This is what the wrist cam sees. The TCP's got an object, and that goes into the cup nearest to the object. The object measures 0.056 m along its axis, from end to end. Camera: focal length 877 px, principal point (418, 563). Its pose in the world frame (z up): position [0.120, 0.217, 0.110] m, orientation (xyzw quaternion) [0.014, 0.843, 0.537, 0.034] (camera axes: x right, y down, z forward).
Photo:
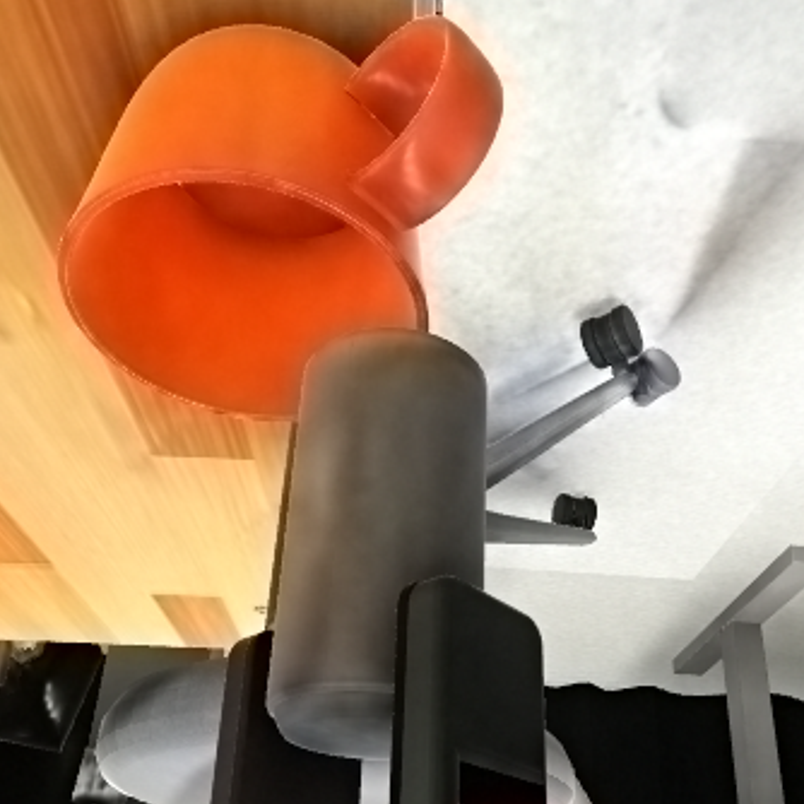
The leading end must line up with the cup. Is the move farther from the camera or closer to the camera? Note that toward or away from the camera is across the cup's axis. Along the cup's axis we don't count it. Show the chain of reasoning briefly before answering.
Leading end at (395, 385), cup at (247, 321)
Gap along the axis ≈ 12.3 mm
Pushed straight in, it lands at (399, 321)
Its miss has a component of 21.3 px closer to the camera
Scale that way ≈ 4.12 px/mm
Offset = 21.3 / 4.12 = 5.2 mm
Answer: farther
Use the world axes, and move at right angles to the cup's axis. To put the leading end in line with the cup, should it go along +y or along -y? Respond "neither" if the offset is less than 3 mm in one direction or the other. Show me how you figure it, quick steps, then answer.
Move right ≈ -23.9 mm, along [-0.97, 0.23, 0.00]
Move farther from the camera ≈ 5.2 mm, along [0.23, 0.97, 0.00]
y: -23.9 × 0.23 + 5.2 × 0.97 = -0.5 mm
Answer: neither
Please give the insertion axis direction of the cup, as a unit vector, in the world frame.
[0.00, 0.00, -1.00]
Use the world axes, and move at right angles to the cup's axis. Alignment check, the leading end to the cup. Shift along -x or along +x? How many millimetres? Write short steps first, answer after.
Move right ≈ -23.9 mm, along [-0.97, 0.23, 0.00]
Move farther from the camera ≈ 5.2 mm, along [0.23, 0.97, 0.00]
x: -23.9 × -0.97 + 5.2 × 0.23 = 24.4 mm
Answer: 24.4 mm +x
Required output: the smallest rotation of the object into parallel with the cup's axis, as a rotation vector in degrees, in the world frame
[0, 0, 0]
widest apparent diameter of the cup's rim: 353 px
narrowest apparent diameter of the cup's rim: 223 px
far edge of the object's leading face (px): (383, 434)
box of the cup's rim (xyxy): [69, 184, 415, 417]
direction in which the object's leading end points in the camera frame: [0.04, -0.91, 0.42]
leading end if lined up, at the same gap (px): (238, 383)
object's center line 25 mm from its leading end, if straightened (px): (386, 530)
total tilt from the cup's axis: 0 degrees
